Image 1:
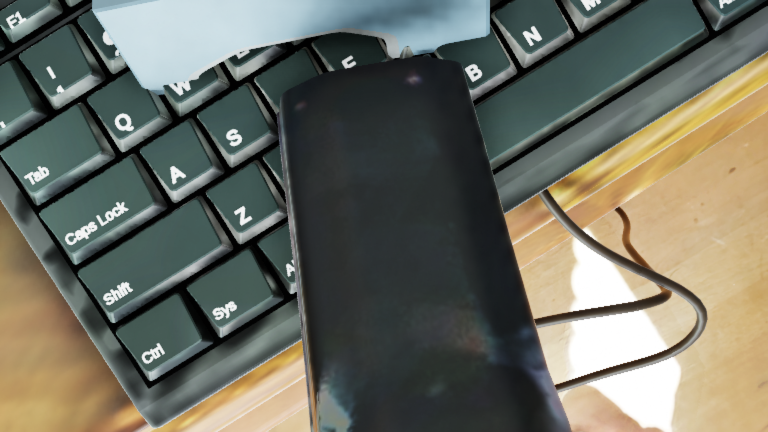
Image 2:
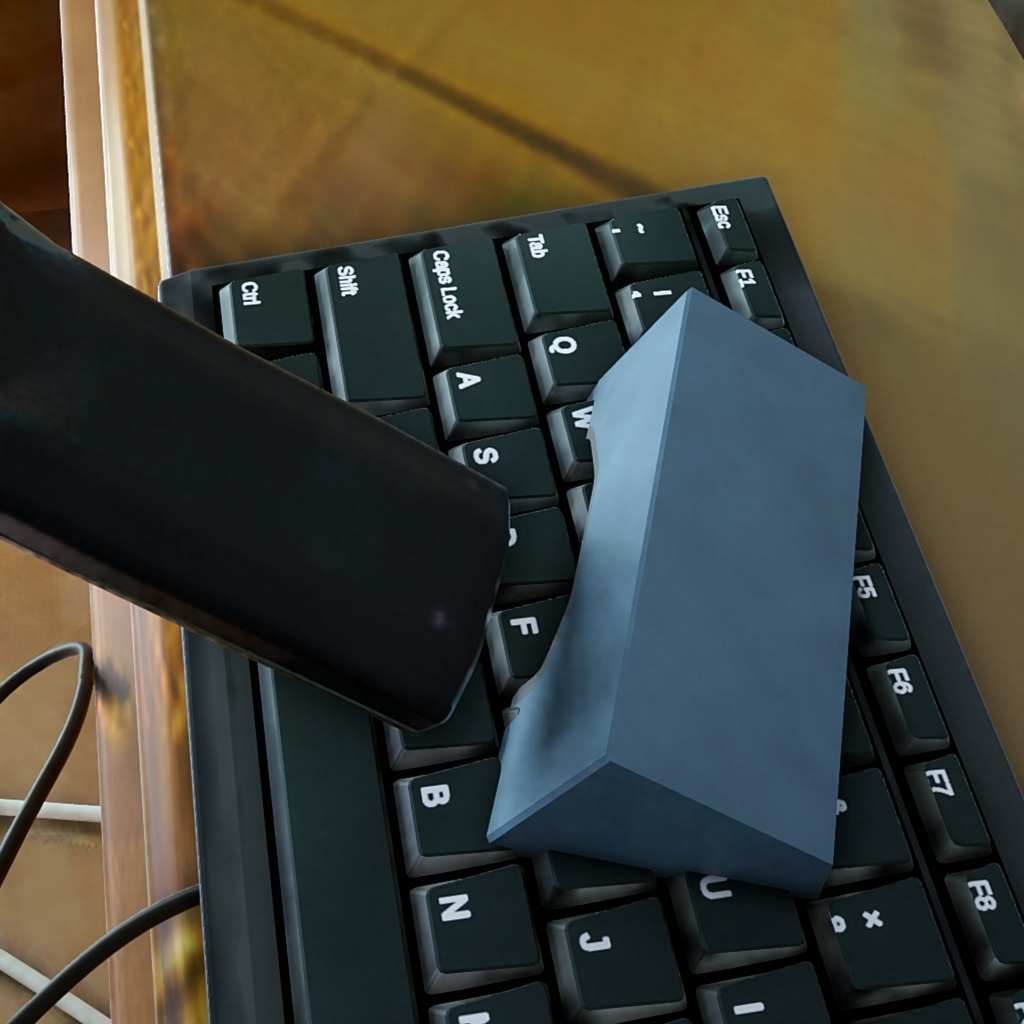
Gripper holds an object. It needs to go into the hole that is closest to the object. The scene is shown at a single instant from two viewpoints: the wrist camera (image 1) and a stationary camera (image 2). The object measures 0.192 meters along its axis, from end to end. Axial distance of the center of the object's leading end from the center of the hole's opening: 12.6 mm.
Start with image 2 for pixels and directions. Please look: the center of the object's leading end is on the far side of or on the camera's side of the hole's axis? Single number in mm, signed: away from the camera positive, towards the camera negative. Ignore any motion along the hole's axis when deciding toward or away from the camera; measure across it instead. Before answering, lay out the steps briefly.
Image 2: leading end at [484, 602], hole at [558, 547]
Image 1: leading end at [365, 77], hole at [287, 65]
Let g be the gap along the axis, d the offset away from image 2's camera, and s the offset downward in image 2
s ≈ 14.0 mm
In image 2 it looks 6.8 mm out along the axis: 0.95 g + 0.32 d - 0.01 s = 6.8
In image 1 it looks 20.0 mm across the axis (right is positive): -0.48 d + 0.87 s = 20.0
Solving: g = 12.8 mm, d = -16.3 mm
=> -16.3
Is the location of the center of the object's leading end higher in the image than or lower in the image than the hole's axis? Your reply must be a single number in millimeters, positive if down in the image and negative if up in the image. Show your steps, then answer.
Leading end at [484, 602], hole at [558, 547]
Gap along the axis ≈ 12.6 mm
Pushed straight in, it lands at [549, 634]
Its miss has a component of 81.5 px down in the image
Scale that way ≈ 5.83 px/mm
Offset = 81.5 / 5.83 = 14.0 mm
=> 14.0
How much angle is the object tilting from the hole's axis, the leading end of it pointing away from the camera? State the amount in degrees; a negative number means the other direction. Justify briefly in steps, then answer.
If it were straight, the object would be seen about 73° from end-on
It's seen about 70° from end-on
Its back end leans 73 - 70 = 3° towards the camera, so its leading end points away from the camera
=> 3
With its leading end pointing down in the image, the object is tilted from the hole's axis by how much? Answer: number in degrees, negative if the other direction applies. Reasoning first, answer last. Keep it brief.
Leading end at [484, 602]
50 mm back along its center line: [216, 457]
If it were straight, that would be at [208, 468]
The difference has a component of 13.4 px up in the image
At about 6.46 px/mm, that's 13.4 / 6.46 = 2.1 mm
Its back end leans asin(2.1 / 50) = 2° that way, so its leading end points down in the image
=> 2
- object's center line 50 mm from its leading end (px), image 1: [392, 238]
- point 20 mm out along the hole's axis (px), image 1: [294, 123]
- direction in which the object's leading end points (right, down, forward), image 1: [-0.14, -0.83, 0.54]
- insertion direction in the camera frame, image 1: [-0.15, -0.86, 0.48]
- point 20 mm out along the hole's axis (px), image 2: [461, 498]
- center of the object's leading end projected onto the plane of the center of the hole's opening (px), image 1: [359, 41]
